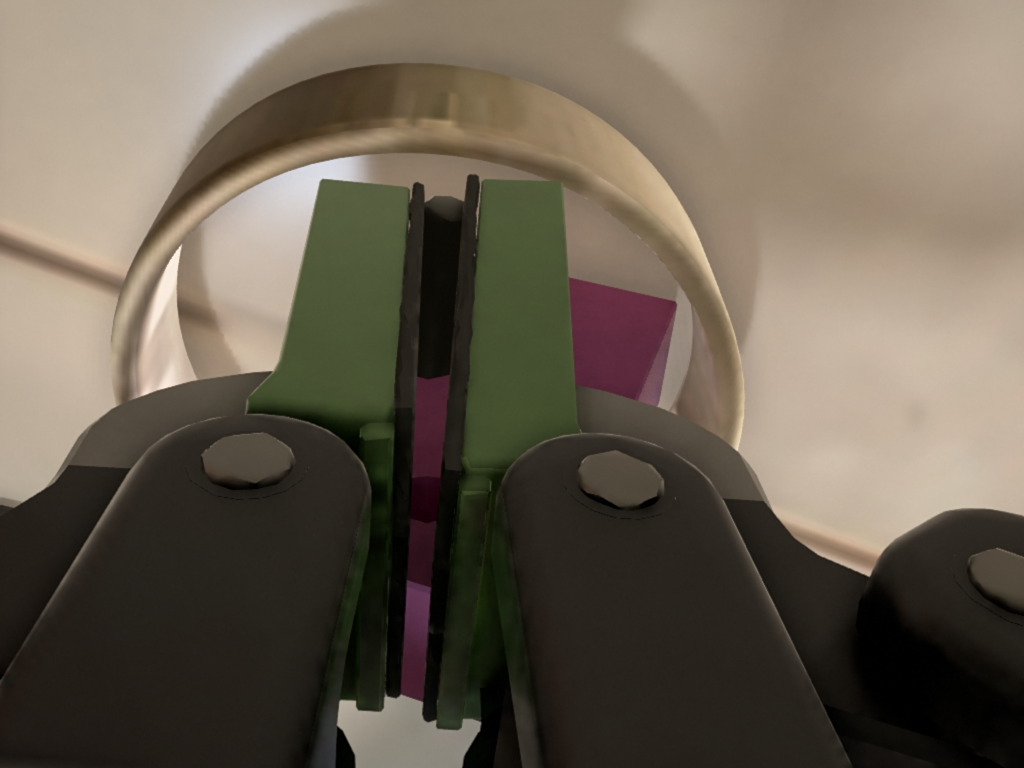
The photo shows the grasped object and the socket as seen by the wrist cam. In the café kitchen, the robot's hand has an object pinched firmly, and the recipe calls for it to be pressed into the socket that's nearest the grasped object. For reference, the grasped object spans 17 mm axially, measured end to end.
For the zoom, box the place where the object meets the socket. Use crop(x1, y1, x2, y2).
crop(180, 160, 650, 630)
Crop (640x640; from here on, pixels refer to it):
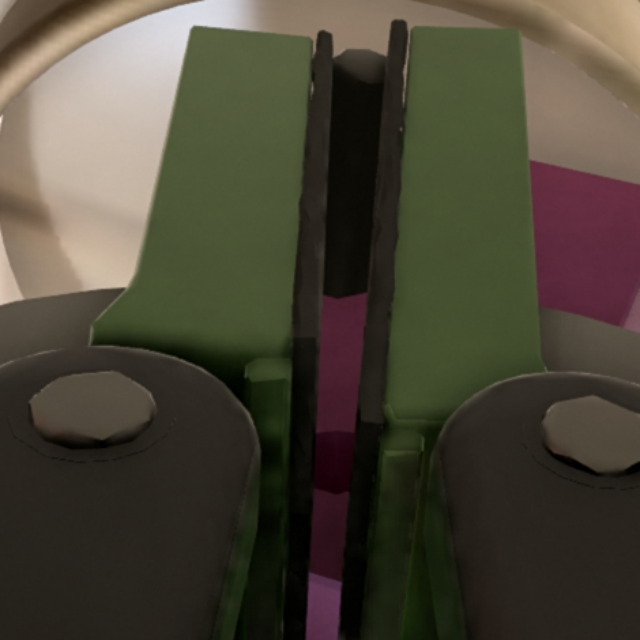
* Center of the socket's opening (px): (336, 458)
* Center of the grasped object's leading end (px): (336, 277)
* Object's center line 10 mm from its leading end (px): (354, 153)
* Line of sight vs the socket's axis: 47.1°
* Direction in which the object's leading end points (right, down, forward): [-0.17, 0.80, 0.58]
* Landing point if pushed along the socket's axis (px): (335, 423)
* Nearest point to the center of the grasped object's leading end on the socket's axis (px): (338, 310)
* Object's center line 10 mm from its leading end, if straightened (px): (338, 152)
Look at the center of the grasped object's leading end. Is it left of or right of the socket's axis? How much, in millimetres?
0.1 mm left
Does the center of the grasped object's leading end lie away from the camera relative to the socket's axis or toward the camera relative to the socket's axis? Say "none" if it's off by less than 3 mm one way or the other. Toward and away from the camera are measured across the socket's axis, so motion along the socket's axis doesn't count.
Away
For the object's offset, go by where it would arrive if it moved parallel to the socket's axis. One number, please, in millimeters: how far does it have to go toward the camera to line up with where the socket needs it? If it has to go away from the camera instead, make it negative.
+3.9 mm
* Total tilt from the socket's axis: 6.1°
